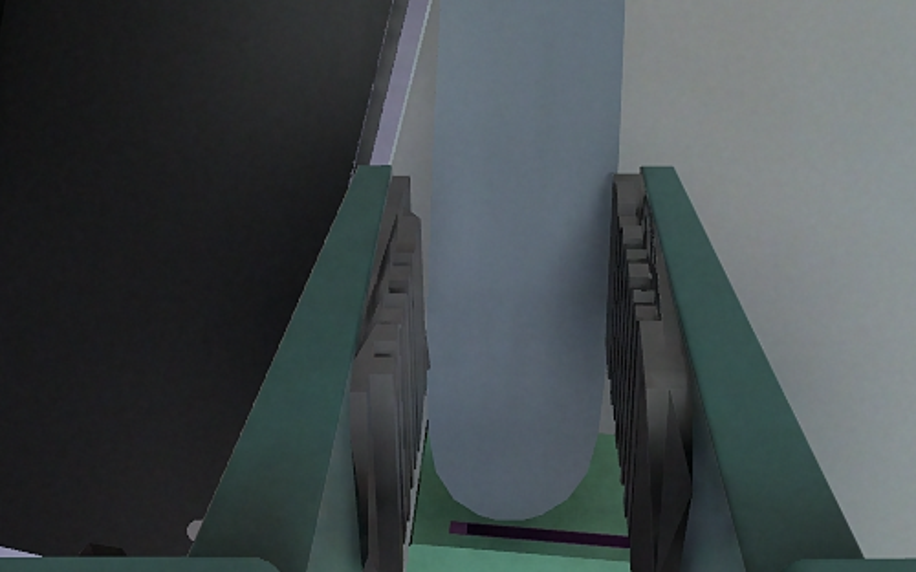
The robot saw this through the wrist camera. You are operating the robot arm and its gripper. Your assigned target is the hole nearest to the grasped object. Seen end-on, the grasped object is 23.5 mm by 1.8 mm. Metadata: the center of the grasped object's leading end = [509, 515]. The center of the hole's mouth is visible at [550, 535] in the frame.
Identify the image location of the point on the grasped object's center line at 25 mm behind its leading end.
[515, 376]

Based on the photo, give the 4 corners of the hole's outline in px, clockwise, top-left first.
[467, 523], [633, 537], [634, 548], [466, 534]

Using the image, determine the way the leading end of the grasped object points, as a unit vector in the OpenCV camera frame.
[-0.03, 0.85, 0.53]

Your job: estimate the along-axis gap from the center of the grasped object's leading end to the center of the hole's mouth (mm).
3.0

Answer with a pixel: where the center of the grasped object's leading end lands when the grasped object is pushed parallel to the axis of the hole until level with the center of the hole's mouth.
[507, 532]

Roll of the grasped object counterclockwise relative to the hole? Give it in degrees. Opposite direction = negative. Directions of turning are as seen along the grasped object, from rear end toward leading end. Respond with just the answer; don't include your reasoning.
3

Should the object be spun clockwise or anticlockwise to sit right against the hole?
clockwise

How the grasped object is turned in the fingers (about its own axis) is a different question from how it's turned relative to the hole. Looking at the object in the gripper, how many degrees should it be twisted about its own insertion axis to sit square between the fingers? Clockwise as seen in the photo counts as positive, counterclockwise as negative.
2°

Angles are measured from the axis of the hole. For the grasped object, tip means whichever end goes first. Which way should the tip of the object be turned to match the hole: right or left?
Left

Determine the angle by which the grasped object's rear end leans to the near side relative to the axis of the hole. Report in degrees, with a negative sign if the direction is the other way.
9

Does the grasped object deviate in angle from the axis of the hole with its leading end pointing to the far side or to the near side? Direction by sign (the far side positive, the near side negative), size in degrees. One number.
9

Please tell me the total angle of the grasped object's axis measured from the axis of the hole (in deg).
9
